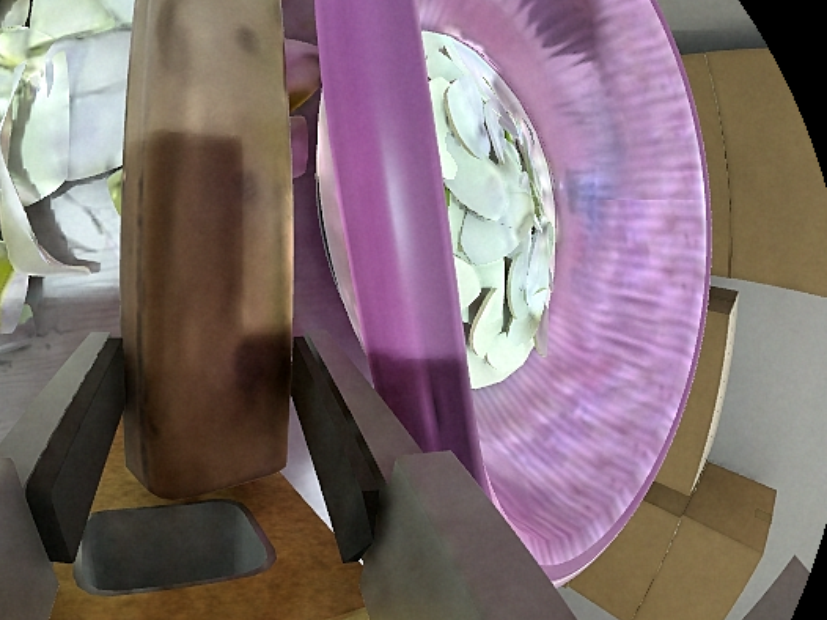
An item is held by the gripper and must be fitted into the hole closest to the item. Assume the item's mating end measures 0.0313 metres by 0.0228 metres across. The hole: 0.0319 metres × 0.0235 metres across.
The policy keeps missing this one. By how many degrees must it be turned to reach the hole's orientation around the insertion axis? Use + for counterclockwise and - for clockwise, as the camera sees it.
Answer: -15°

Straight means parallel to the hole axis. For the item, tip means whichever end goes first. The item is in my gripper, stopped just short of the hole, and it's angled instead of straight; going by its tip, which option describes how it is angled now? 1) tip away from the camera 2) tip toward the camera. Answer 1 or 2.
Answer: 2

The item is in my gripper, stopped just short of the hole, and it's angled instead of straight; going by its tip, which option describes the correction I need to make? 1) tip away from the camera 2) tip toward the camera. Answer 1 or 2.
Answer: 1

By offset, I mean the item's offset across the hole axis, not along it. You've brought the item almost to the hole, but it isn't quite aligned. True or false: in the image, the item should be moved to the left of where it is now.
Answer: True

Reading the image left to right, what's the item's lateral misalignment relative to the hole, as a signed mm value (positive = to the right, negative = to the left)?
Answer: +7.3 mm

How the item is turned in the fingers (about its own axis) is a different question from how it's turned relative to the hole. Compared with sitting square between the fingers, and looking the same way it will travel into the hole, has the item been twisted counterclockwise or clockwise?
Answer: counterclockwise

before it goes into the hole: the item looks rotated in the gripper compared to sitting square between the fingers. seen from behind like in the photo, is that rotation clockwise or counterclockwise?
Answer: counterclockwise

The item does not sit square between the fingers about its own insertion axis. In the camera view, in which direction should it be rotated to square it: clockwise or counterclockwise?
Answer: Clockwise

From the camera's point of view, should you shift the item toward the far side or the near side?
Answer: The near side

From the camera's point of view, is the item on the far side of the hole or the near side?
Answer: The far side
